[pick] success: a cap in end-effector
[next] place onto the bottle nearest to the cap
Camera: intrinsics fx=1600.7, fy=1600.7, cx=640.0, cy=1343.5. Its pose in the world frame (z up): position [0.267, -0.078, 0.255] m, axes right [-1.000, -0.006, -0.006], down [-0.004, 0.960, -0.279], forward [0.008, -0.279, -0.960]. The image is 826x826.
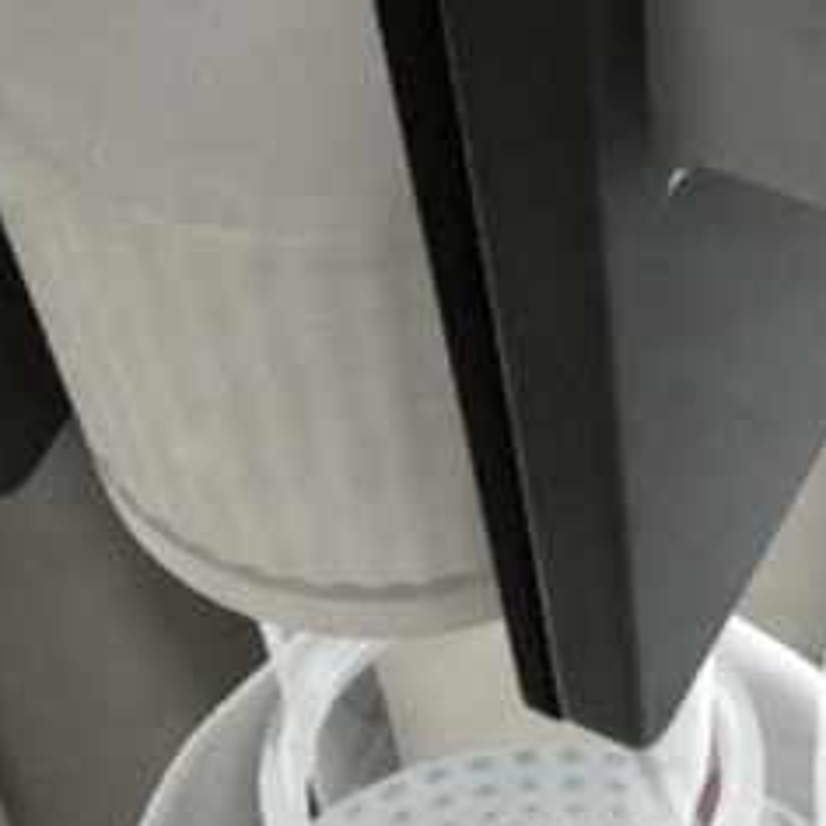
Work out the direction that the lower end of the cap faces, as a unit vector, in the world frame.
[0.00, 0.01, -1.00]
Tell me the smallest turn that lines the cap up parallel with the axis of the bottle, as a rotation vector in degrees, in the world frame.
[0, 0, 0]
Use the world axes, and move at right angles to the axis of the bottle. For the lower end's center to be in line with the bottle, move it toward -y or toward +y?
+y
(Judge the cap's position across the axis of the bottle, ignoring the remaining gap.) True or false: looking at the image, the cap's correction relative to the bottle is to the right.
True
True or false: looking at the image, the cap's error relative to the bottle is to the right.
False
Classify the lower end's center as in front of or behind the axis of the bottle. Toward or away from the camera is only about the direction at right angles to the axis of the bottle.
Behind
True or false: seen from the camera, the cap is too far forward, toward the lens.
False
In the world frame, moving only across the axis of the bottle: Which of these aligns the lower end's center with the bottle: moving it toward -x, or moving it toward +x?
-x
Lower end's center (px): [393, 388]
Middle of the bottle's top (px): [484, 543]
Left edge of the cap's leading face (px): [90, 427]
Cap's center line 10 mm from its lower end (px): [355, 170]
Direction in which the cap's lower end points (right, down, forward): [0.00, 0.29, 0.96]
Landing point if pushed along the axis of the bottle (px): [405, 454]
